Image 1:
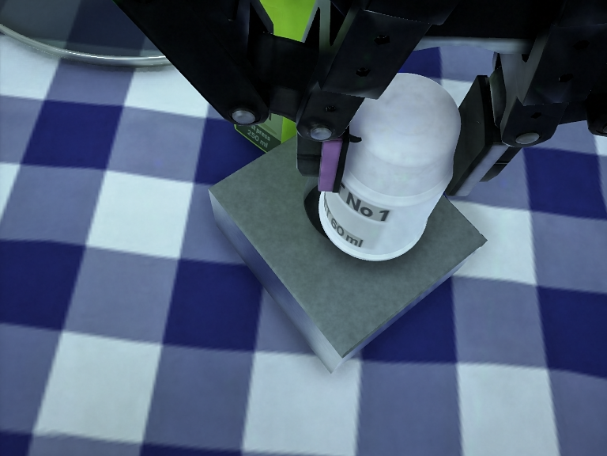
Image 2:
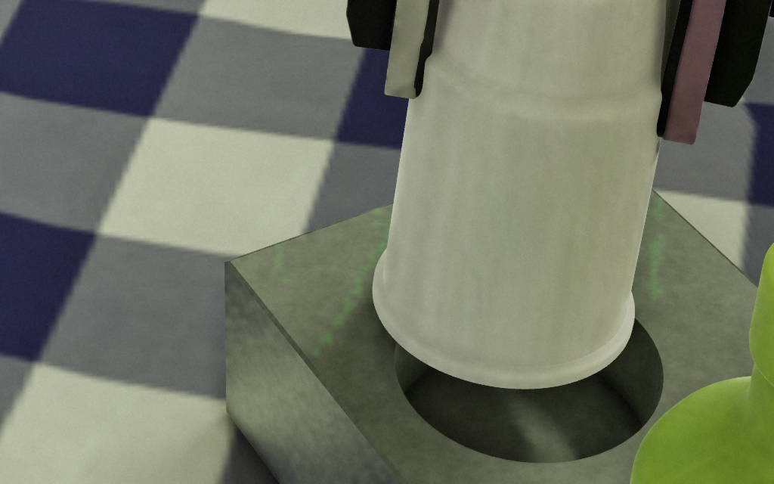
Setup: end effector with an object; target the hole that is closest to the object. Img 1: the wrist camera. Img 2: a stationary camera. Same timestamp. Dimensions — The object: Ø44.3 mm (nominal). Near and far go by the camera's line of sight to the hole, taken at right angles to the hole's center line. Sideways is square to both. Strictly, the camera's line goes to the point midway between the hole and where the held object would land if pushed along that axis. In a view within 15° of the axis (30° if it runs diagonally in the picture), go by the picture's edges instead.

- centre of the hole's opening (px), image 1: [356, 199]
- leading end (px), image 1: [372, 209]
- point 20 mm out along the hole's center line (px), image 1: [364, 175]
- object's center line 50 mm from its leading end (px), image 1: [395, 148]
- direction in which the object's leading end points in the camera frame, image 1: [-0.02, 0.35, 0.94]
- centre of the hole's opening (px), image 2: [528, 363]
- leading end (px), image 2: [502, 302]
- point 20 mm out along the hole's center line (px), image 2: [540, 274]
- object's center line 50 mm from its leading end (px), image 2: [546, 49]
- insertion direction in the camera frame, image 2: [-0.05, 0.76, 0.65]
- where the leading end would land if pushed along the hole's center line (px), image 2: [499, 328]
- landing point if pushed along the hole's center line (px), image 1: [370, 215]
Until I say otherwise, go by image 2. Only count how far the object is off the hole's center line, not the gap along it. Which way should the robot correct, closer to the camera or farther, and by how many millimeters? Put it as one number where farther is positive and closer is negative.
-7.5 mm
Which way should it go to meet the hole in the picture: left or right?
Right
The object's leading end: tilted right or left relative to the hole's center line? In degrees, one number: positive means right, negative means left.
-2
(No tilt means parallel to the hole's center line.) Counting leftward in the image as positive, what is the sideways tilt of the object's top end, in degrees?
-2°
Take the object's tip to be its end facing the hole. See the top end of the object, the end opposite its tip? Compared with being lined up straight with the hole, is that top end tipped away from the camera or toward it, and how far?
Away from the camera, 4 degrees.
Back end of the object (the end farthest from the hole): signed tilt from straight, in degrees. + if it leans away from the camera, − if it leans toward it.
4°
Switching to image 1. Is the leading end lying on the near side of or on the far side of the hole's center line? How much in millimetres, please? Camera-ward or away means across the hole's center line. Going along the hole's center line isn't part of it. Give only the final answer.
near side, 5.2 mm
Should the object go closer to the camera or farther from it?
Farther
